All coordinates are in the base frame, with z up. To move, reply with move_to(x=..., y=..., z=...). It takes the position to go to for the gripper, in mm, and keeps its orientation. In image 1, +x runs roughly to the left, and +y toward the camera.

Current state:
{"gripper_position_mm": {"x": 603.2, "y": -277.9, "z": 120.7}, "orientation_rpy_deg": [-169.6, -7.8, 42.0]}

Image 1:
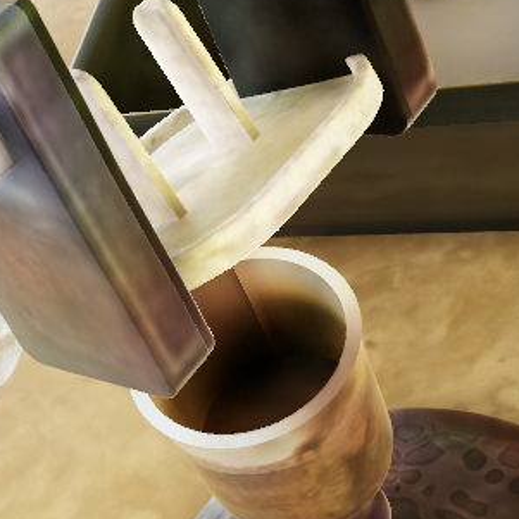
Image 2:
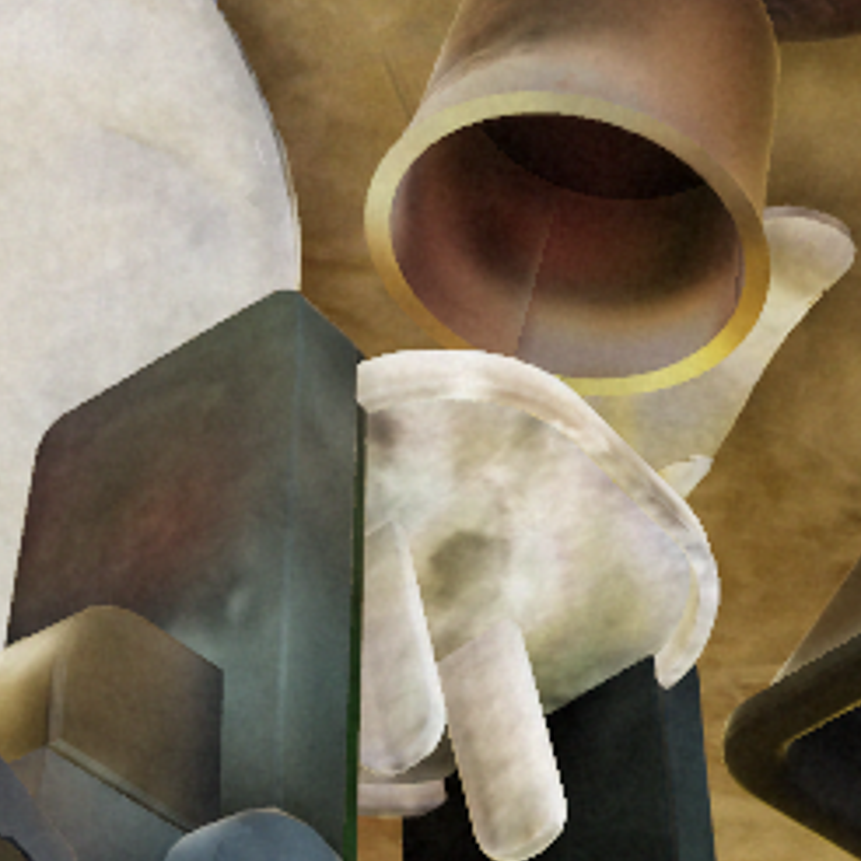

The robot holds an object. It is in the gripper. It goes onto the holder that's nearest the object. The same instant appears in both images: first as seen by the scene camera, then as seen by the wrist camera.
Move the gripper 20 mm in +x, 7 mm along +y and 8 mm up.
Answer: move_to(x=623.2, y=-270.9, z=128.7)
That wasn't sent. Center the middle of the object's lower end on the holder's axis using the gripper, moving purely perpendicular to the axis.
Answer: move_to(x=608.1, y=-281.8, z=120.7)
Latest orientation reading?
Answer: [-169.6, -7.8, 42.0]
